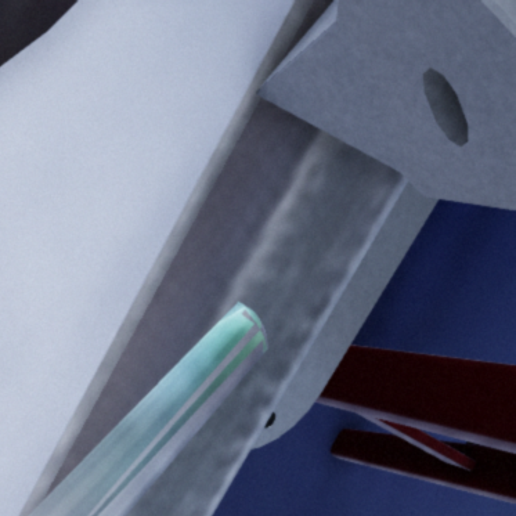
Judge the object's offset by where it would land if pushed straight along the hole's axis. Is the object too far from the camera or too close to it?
Too close to the camera, by 5 mm.
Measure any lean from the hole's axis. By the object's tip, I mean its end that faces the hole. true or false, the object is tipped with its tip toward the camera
false
